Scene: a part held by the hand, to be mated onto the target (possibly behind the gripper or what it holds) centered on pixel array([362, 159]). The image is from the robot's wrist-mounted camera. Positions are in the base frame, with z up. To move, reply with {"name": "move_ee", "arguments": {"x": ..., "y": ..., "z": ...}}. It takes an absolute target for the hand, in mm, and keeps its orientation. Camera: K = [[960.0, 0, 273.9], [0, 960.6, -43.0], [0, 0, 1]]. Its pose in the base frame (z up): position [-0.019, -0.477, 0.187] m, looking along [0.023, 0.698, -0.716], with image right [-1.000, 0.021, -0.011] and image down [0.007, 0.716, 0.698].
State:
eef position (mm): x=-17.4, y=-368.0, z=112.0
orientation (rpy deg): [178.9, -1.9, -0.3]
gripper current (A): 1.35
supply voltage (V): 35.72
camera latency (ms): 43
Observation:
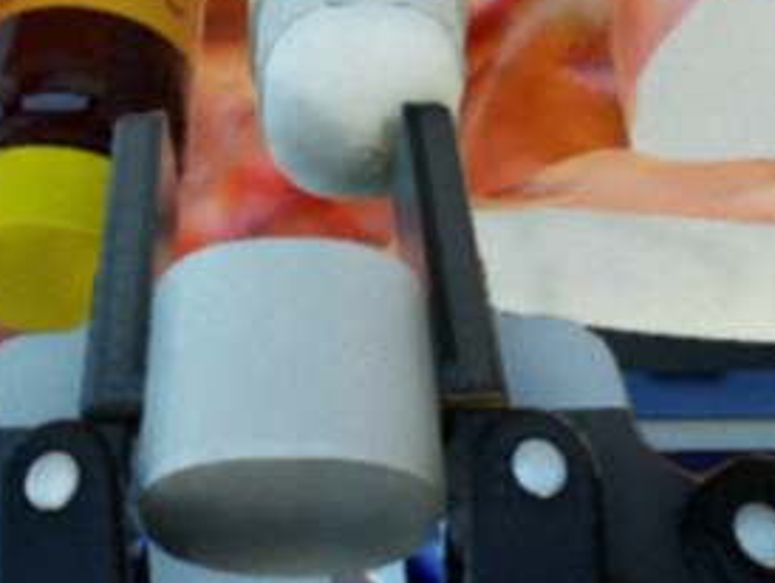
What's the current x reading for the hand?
-17.4
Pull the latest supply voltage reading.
35.72 V
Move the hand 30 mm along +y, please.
{"name": "move_ee", "arguments": {"x": -17.4, "y": -338.0, "z": 112.0}}
